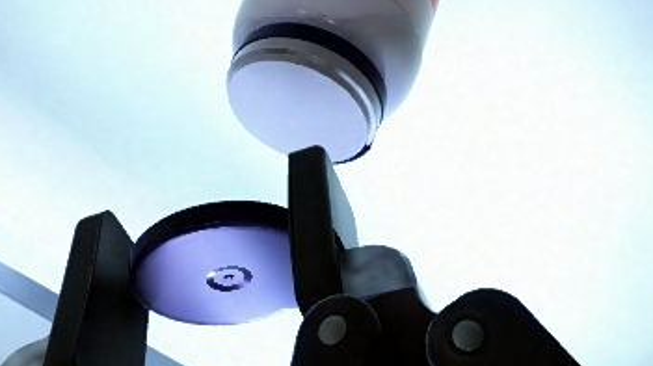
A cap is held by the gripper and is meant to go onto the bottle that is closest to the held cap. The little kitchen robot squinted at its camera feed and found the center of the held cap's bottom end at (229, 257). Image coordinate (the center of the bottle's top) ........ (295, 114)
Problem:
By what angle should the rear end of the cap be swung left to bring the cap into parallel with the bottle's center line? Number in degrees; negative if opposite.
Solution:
25.4
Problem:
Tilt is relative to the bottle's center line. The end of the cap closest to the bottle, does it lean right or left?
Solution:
It leans left.
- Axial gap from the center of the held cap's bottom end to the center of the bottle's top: 41.8 mm
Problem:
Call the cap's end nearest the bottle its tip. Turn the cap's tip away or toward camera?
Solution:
toward
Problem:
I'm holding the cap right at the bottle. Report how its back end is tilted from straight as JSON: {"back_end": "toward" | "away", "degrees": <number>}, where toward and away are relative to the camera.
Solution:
{"back_end": "toward", "degrees": 6.9}
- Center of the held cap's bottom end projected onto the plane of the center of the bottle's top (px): (297, 103)
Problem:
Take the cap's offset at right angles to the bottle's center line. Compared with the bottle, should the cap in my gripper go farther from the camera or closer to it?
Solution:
It should go farther from the camera.
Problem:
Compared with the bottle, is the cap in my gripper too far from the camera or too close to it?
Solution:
It's too close to the camera.
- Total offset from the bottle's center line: 4.3 mm
